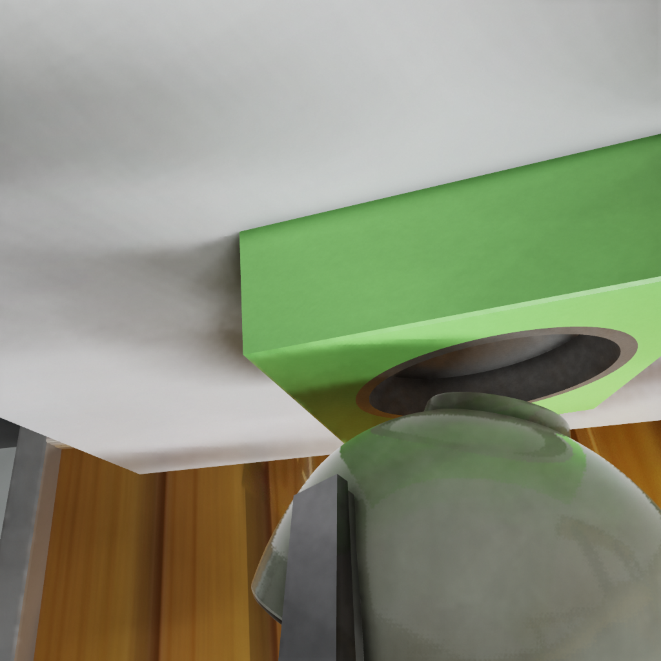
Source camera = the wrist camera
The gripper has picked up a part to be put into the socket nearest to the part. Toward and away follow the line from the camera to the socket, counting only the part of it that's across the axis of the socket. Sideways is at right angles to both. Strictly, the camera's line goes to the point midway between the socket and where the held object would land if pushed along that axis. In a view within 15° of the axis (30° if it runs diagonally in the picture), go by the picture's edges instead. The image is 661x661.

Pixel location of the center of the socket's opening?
(487, 384)
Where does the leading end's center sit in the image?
(494, 414)
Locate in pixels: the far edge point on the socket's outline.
(493, 408)
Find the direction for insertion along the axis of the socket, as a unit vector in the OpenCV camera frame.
[-0.11, -0.90, 0.42]
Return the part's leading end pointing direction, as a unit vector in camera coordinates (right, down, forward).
[0.26, -0.90, 0.36]
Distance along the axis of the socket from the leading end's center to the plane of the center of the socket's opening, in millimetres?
10 mm
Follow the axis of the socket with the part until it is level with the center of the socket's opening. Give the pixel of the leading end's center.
(487, 384)
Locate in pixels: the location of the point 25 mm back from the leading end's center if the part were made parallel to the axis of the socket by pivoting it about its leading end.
(517, 500)
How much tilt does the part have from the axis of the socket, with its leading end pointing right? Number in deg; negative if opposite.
21
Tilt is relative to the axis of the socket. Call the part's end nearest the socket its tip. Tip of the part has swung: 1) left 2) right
2
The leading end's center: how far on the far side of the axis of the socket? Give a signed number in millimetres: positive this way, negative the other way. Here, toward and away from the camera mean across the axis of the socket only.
0
